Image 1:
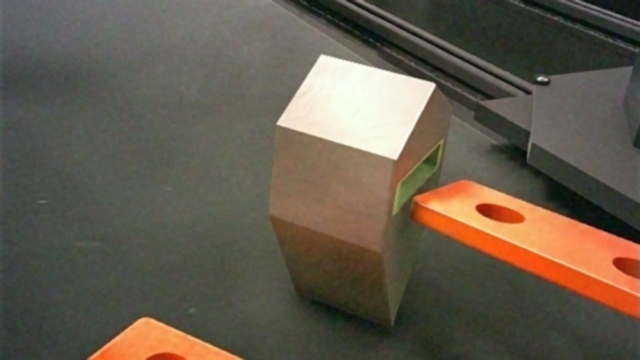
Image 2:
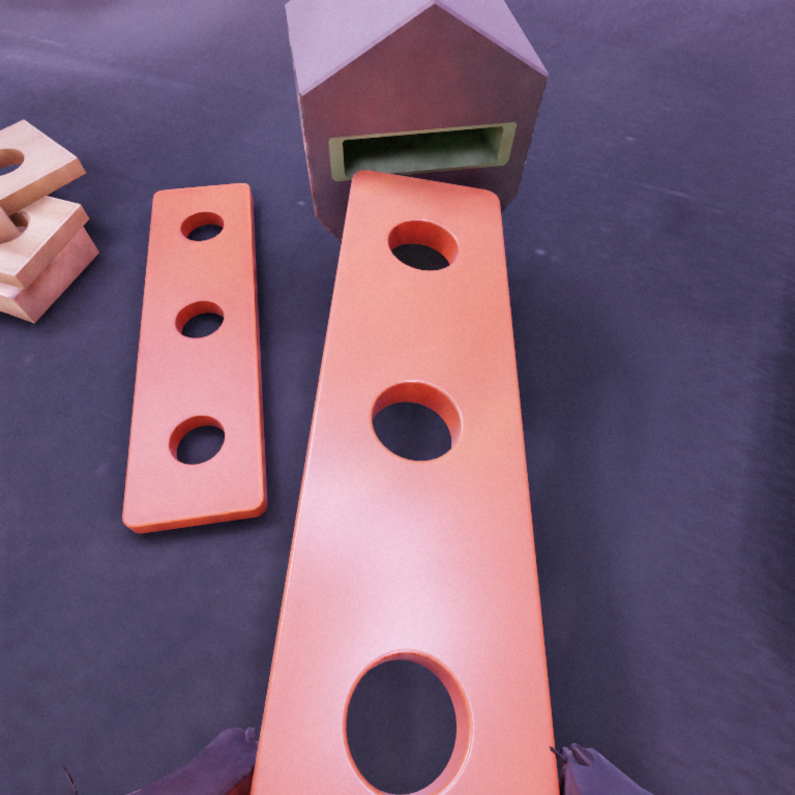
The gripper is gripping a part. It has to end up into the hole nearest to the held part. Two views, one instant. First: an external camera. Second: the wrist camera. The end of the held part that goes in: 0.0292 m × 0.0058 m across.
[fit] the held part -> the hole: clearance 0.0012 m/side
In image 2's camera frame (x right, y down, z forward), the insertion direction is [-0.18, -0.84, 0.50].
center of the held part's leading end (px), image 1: [435, 197]
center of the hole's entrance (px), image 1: [419, 175]
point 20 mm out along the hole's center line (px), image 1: [491, 196]
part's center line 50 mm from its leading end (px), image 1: [618, 272]
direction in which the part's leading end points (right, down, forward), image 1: [-0.76, -0.33, 0.56]
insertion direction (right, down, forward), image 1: [-0.89, -0.28, 0.36]
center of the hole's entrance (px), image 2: [423, 152]
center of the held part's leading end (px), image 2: [424, 191]
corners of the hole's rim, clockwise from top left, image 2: [342, 140], [504, 126], [496, 163], [344, 177]
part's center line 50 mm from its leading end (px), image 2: [417, 403]
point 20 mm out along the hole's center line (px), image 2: [446, 221]
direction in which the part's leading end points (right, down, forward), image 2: [0.05, -0.84, 0.54]
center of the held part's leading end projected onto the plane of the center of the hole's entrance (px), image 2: [418, 173]
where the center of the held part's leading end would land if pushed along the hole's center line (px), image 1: [416, 191]
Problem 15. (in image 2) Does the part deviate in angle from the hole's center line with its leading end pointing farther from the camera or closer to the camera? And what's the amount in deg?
farther, 6.4°
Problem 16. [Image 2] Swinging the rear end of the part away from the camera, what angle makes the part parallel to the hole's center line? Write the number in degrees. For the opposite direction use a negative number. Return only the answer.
6.4
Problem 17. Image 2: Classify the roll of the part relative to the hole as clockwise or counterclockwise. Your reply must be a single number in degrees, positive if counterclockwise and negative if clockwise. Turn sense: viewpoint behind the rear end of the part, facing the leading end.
-7.0
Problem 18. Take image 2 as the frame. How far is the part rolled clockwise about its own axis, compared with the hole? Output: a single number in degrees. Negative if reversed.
7.0
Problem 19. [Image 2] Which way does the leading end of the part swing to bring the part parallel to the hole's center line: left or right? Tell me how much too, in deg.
left, 12.1°
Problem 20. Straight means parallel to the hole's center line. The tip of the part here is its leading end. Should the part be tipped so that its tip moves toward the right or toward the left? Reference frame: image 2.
Its tip should move toward the left.
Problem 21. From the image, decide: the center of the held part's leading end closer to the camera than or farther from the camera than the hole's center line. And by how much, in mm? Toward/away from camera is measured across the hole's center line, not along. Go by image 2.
farther, 4.2 mm
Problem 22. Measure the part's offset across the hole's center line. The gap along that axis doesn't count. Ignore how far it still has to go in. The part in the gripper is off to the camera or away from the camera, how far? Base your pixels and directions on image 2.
Away from the camera, 4.2 mm.
